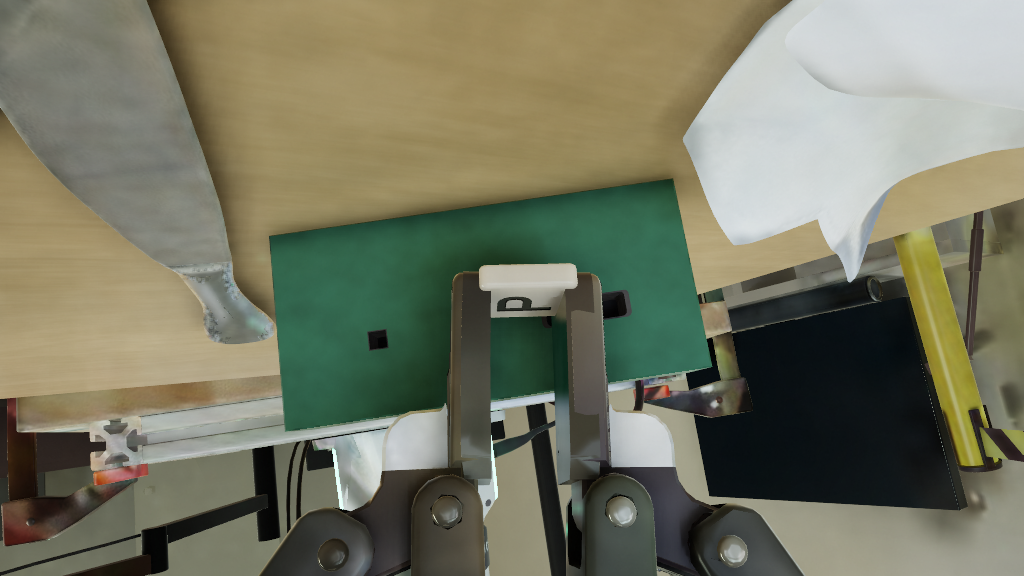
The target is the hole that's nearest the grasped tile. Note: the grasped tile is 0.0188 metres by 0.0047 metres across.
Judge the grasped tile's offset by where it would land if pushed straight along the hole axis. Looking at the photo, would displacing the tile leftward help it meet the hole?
No

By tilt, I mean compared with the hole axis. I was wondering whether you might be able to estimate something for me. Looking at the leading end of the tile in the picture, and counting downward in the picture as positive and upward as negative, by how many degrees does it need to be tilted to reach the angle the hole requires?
-10°

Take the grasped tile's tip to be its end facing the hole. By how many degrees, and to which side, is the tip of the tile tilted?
3° to the left

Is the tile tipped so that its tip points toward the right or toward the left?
Its tip points toward the left.

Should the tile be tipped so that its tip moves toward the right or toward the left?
Its tip should move toward the right.

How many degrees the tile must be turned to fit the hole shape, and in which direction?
6° counterclockwise

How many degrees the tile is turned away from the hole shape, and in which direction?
6° clockwise

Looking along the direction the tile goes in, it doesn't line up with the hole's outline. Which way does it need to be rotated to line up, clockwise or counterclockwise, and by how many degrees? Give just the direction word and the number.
counterclockwise 6

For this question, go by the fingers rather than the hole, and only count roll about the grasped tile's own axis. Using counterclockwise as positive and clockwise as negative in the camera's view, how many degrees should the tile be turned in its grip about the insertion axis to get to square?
-2°

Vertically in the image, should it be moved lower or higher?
Higher
